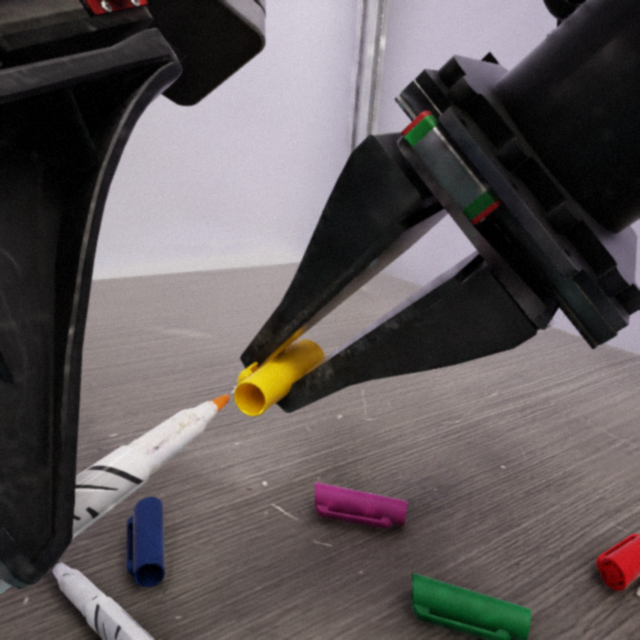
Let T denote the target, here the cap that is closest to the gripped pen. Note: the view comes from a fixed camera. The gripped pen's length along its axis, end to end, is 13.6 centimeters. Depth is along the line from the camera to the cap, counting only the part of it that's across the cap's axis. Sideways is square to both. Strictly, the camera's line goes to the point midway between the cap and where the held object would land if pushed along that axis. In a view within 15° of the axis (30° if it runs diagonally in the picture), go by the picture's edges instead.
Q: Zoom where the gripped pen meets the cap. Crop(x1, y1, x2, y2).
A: crop(130, 310, 280, 460)
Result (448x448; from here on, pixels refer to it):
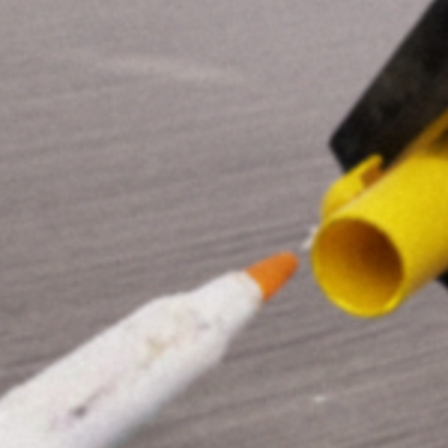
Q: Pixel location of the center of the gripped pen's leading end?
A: (293,258)
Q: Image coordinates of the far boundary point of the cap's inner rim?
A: (327,288)
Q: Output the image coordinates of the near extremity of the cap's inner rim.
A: (390,243)
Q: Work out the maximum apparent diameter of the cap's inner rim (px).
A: 96 px
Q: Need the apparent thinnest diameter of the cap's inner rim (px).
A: 77 px
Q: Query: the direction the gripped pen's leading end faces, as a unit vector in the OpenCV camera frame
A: [0.48, -0.33, 0.81]
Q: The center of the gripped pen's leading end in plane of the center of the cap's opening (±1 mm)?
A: no
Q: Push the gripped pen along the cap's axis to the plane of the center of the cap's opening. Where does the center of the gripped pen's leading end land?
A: (338,226)
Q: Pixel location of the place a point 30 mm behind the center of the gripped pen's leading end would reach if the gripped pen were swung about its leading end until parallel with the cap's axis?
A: (95,398)
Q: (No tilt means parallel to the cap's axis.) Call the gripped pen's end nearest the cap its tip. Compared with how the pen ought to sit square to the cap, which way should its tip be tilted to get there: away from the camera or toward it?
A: Away from the camera
